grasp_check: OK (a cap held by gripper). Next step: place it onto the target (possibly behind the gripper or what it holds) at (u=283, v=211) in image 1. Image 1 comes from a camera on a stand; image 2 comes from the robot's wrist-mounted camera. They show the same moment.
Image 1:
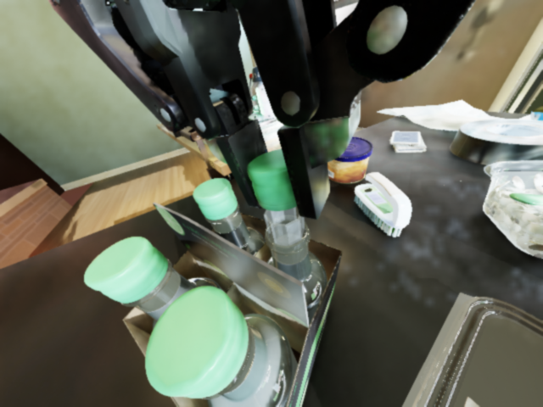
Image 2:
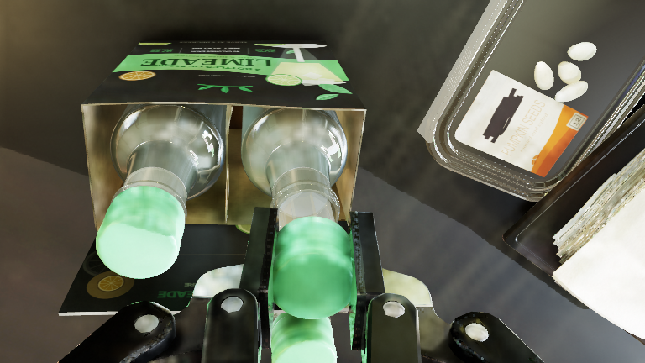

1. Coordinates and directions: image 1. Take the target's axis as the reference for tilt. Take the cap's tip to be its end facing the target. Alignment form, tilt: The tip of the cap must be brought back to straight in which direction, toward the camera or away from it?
The tip must be brought back 4° away from the camera.

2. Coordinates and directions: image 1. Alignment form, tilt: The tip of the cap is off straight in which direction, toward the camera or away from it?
The tip is off straight by 4° toward the camera.

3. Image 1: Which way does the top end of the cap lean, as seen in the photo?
Left

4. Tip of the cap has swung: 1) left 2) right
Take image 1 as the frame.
2

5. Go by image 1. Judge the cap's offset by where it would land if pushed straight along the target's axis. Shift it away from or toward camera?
Toward

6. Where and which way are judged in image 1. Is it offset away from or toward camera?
Away

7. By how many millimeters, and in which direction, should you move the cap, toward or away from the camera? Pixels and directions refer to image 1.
2.4 mm toward the camera

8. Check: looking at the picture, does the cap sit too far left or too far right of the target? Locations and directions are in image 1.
Too far right
